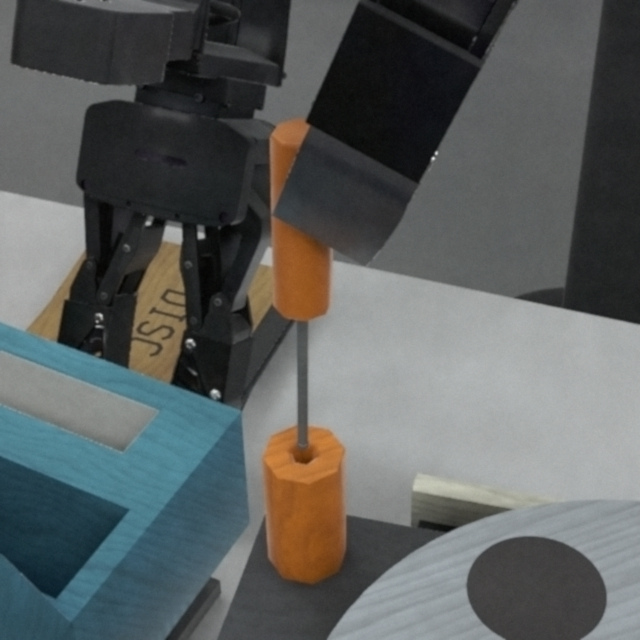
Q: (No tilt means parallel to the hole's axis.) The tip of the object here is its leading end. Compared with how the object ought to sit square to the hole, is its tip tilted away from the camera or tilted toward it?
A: Toward it
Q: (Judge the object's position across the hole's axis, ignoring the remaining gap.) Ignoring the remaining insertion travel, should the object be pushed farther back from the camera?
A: Yes.
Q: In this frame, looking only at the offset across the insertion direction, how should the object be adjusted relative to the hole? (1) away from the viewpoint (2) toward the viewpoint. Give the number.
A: 1
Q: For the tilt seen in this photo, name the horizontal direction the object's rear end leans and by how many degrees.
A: Right, 2°
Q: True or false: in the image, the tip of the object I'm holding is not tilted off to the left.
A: False
